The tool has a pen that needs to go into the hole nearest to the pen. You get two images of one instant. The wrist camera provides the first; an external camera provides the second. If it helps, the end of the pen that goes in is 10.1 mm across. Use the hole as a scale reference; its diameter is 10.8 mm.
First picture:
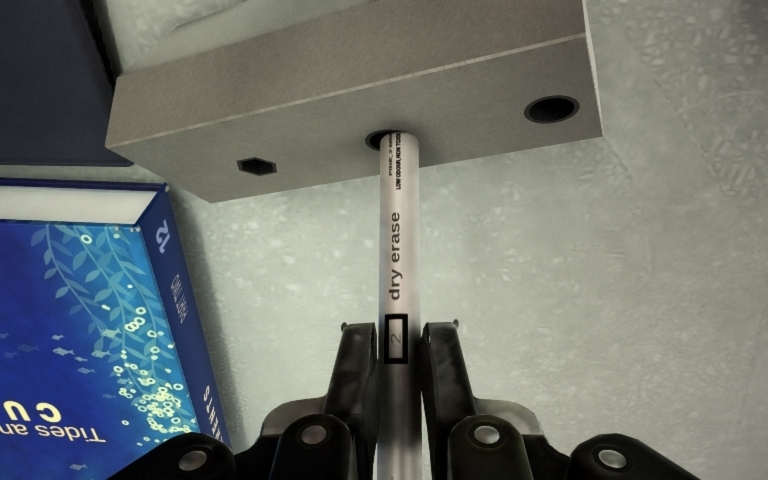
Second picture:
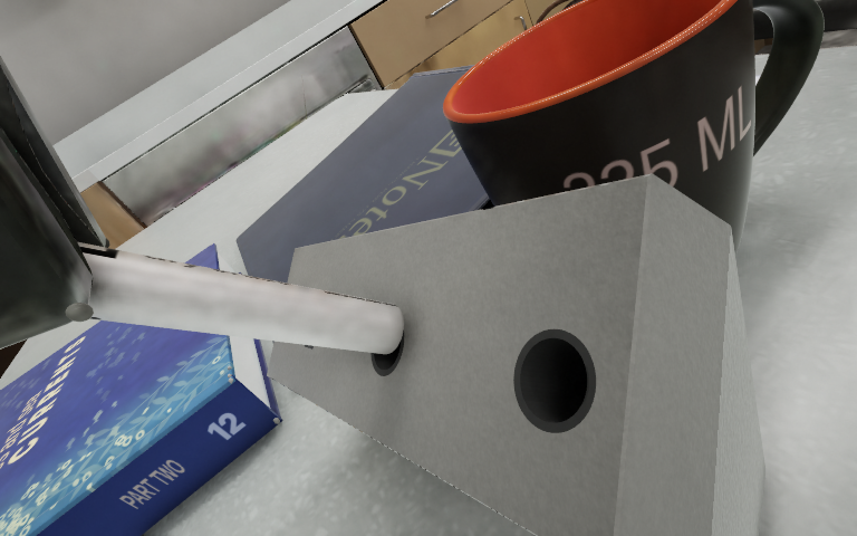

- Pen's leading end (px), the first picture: (399, 140)
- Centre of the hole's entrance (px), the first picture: (389, 141)
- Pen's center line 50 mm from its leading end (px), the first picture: (399, 327)
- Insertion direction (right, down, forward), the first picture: [0.01, -0.95, 0.32]
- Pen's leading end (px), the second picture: (391, 329)
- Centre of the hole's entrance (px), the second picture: (386, 344)
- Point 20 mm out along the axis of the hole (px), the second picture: (295, 329)
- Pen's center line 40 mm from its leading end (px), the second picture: (168, 293)
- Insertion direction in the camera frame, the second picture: [0.80, 0.23, 0.55]
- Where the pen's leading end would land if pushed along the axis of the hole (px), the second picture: (400, 330)
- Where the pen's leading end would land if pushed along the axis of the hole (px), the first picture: (399, 133)
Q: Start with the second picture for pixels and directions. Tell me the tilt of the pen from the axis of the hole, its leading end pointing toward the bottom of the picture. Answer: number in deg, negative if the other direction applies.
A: -1
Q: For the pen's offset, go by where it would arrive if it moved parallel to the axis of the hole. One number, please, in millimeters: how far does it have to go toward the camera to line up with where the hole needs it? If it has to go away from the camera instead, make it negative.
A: -4.4 mm
